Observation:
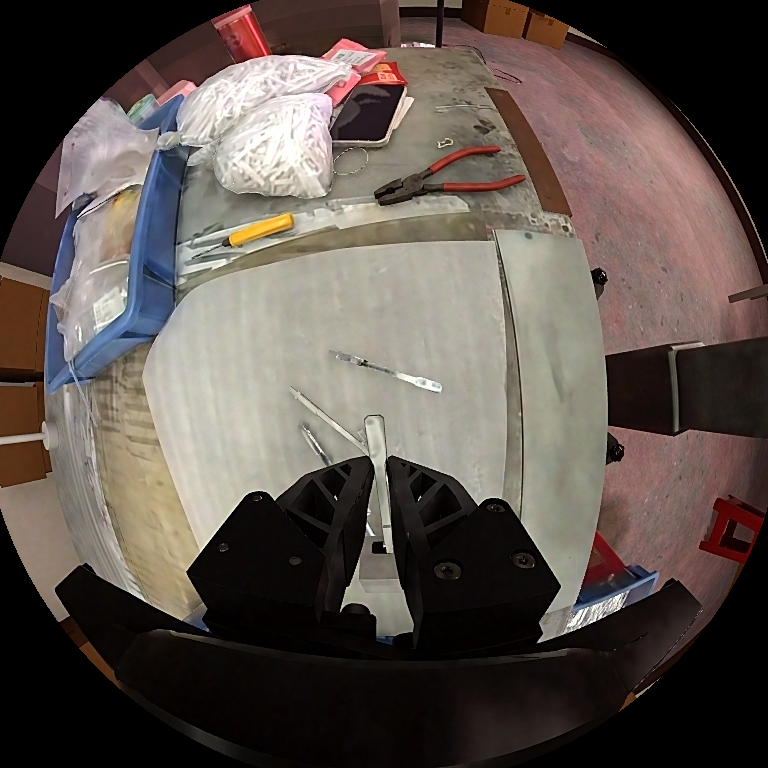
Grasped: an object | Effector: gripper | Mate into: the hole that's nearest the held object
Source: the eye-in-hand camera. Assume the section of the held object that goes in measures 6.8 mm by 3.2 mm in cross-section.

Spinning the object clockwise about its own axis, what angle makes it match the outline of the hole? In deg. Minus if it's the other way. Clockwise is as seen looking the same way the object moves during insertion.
2

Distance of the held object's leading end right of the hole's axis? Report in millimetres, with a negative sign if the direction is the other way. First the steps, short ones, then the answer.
Leading end at [389, 551], hole at [381, 547]
Gap along the axis ≈ 5.6 mm
Pushed straight in, it lands at [390, 554]
Its miss has a component of 7.1 px right
Scale that way ≈ 1.54 px/mm
Offset = 7.1 / 1.54 = 4.6 mm
=> 4.6

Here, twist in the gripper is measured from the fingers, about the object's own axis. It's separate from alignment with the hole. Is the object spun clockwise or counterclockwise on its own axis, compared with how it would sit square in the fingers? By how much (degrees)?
Counterclockwise, 3°

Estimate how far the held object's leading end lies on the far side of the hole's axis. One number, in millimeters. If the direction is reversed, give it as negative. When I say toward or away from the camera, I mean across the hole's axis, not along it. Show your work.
Leading end at [389, 551], hole at [381, 547]
Gap along the axis ≈ 5.6 mm
Pushed straight in, it lands at [390, 554]
Its miss has a component of 8.1 px closer to the camera
Scale that way ≈ 1.34 px/mm
Offset = 8.1 / 1.34 = 6.0 mm
=> -6.0

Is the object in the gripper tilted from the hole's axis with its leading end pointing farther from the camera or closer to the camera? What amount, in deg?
Closer, 6°

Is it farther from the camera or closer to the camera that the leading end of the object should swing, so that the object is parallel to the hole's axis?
Farther
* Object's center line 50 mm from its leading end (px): [384, 505]
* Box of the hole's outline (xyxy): [372, 541, 391, 553]
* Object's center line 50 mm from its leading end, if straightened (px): [384, 513]
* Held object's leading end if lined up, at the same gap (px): [381, 544]
